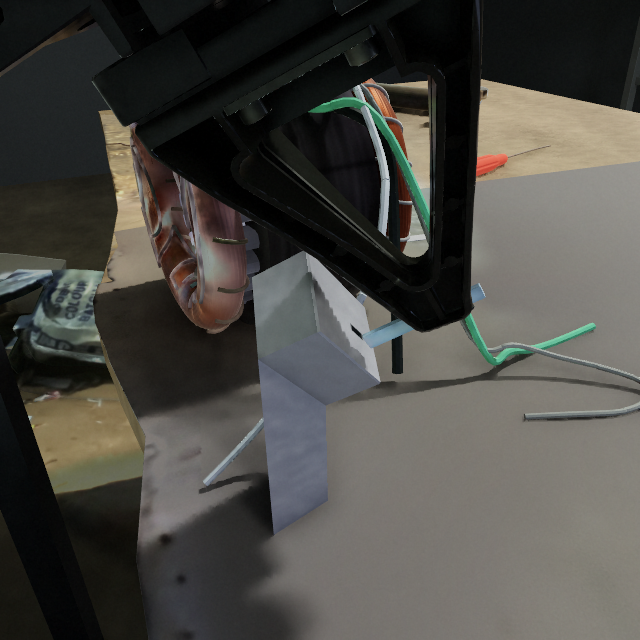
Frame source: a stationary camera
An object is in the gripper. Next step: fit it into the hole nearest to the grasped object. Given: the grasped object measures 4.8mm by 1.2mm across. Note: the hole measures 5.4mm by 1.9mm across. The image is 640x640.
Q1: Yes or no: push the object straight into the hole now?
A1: No. Twist the object 10.6° anticlockwise, as seen from its back end. Move the object 3.3 mm toward the top of the picture and 4.4 mm further from the camera. Then push it straight in.
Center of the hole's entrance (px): (356, 332)
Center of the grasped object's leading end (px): (366, 341)
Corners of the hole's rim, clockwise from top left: (351, 324), (360, 333), (362, 339), (352, 330)
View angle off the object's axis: 71.9°
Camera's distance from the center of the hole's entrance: 15.8 cm
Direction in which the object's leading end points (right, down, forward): [-0.84, 0.40, 0.36]
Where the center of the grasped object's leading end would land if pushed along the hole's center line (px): (356, 345)
